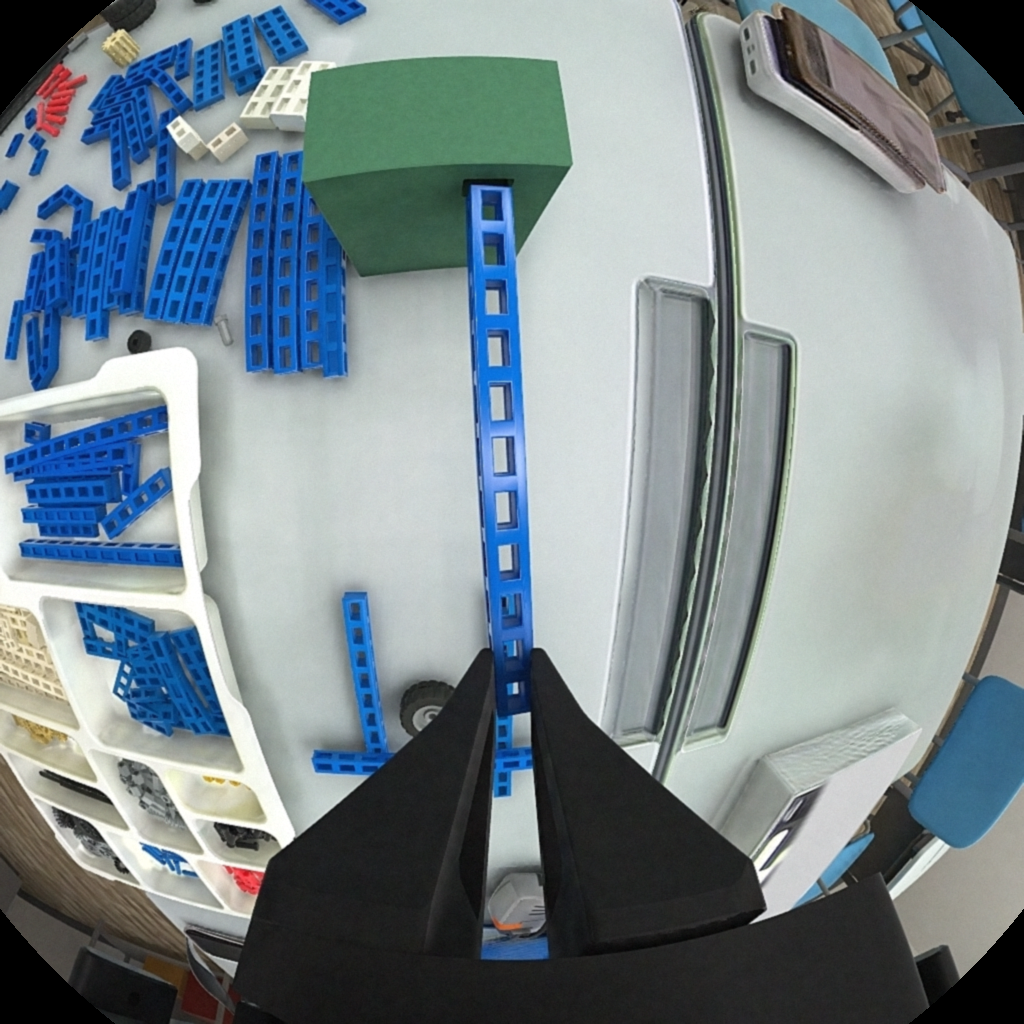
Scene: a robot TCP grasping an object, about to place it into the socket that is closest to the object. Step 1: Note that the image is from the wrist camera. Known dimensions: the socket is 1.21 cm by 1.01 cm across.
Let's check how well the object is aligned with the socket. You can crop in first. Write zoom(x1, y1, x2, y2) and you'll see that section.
zoom(350, 120, 580, 350)
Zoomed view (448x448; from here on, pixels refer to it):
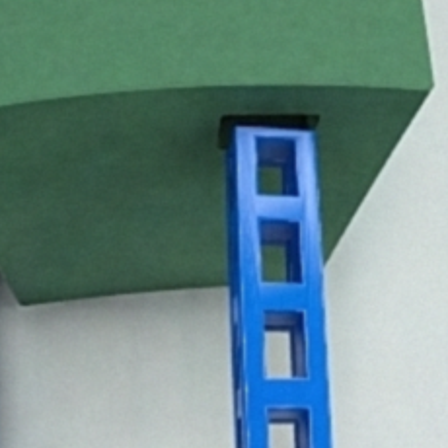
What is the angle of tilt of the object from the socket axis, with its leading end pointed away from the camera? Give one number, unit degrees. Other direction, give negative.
5
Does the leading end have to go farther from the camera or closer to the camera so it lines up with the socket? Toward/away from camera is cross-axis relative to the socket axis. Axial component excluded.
Farther
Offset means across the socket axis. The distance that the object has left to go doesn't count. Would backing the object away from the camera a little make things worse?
No
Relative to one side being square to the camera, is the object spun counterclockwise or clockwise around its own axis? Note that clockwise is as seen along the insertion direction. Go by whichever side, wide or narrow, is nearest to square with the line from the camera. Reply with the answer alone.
Clockwise
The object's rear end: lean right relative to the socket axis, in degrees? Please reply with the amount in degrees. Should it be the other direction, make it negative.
-1
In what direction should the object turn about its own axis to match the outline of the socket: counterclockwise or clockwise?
Counterclockwise
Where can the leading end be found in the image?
(268, 142)
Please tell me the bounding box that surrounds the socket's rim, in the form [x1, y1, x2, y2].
[215, 114, 321, 149]
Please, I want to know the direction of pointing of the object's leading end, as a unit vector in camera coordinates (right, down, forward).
[-0.05, -0.98, -0.17]
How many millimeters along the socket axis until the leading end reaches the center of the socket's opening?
2.7 mm
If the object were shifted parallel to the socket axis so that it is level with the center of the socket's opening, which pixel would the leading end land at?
(267, 123)
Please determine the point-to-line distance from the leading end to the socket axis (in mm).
2.4 mm
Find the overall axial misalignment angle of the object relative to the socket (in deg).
5°
